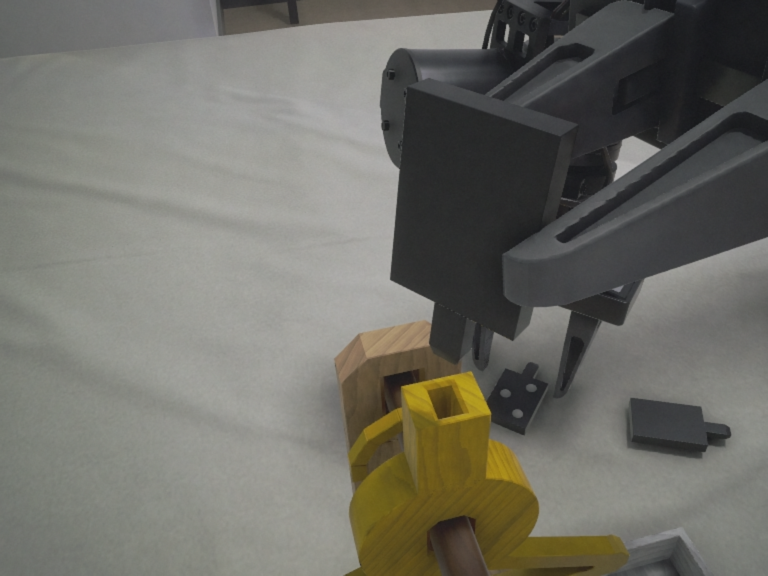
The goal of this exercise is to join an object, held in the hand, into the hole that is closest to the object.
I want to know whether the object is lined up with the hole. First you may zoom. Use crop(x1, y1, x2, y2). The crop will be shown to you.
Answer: crop(320, 210, 590, 480)
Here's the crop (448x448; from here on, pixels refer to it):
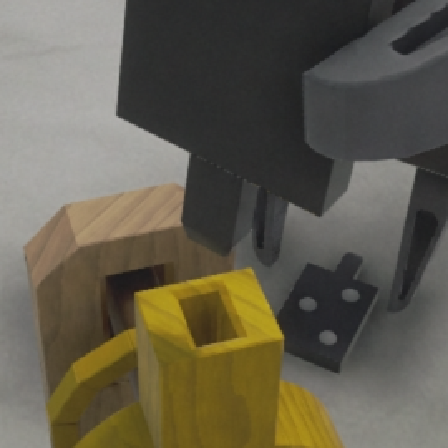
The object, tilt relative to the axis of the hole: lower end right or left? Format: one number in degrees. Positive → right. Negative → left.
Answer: -6.3
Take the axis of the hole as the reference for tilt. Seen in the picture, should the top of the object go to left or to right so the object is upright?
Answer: left
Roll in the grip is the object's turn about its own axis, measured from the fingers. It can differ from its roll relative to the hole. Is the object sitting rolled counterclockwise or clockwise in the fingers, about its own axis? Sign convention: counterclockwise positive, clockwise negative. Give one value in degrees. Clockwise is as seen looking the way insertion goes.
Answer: 21.2
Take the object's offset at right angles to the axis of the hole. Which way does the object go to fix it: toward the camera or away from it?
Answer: Away from the camera, 1.5 mm.
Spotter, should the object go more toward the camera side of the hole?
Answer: No
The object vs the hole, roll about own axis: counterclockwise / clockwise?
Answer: Counterclockwise
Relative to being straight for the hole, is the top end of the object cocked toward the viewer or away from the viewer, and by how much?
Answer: Away from the viewer, 4.5°
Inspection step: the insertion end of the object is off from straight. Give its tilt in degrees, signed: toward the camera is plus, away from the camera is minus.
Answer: 4.5°
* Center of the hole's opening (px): (207, 313)
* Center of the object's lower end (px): (212, 243)
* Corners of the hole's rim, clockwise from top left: (173, 293), (220, 283), (242, 335), (194, 346)
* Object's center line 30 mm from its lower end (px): (244, 49)
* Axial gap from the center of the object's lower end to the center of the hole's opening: 15.8 mm
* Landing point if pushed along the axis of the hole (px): (211, 322)
